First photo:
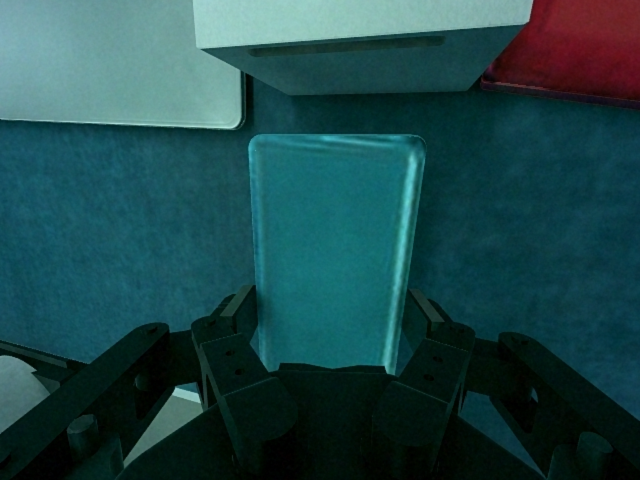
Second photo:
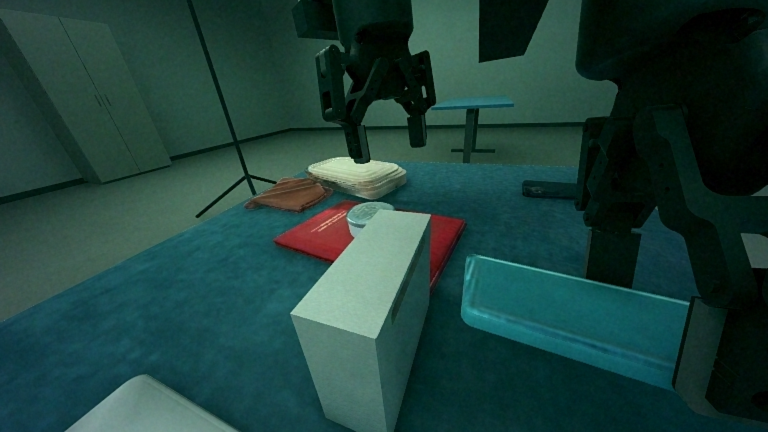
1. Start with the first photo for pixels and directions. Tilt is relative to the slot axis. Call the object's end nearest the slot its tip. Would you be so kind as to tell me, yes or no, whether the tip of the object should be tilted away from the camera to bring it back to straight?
Yes

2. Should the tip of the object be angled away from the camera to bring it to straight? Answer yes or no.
yes

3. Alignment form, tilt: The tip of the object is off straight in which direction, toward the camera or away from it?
The tip is off straight by 4° toward the camera.

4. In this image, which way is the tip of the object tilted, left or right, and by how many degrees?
Left, 2 degrees

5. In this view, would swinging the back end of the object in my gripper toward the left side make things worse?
No
